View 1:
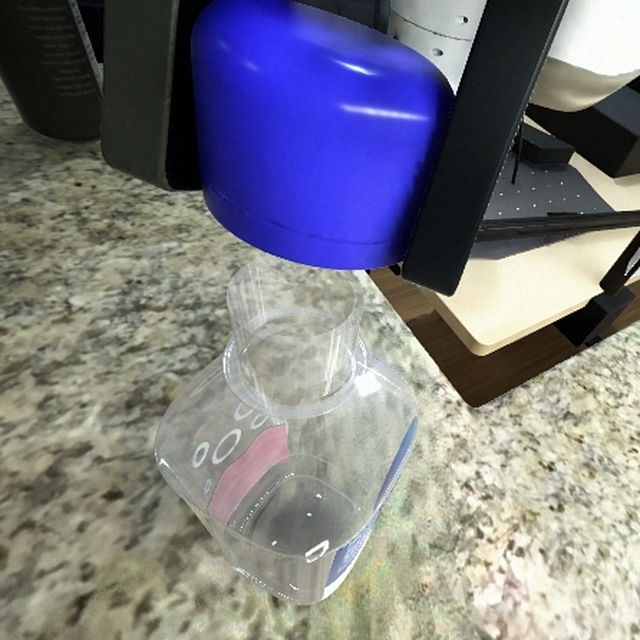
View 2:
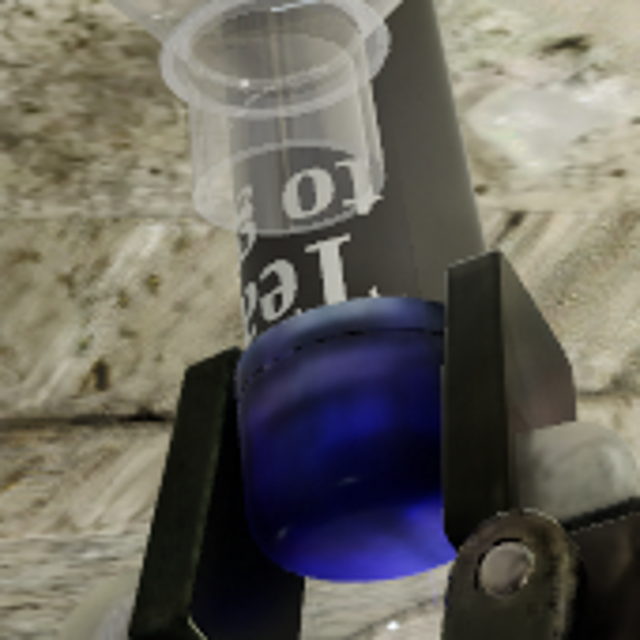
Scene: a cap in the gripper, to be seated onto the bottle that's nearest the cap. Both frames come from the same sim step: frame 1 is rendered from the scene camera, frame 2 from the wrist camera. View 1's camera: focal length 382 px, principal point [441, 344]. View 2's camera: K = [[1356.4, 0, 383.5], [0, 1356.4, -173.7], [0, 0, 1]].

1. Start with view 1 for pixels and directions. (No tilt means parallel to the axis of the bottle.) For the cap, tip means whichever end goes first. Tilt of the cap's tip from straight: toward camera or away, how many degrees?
Toward, 5°
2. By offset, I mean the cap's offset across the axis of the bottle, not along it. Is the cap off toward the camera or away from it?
toward
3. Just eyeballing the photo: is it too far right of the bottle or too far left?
It's too far right.
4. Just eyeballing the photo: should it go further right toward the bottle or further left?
It should go further left.
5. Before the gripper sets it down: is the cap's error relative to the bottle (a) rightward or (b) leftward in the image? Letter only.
a
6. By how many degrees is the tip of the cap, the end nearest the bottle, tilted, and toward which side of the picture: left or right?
3° to the left
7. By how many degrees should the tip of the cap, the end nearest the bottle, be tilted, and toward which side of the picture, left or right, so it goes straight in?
3° to the right
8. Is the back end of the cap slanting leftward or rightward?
It slants rightward.
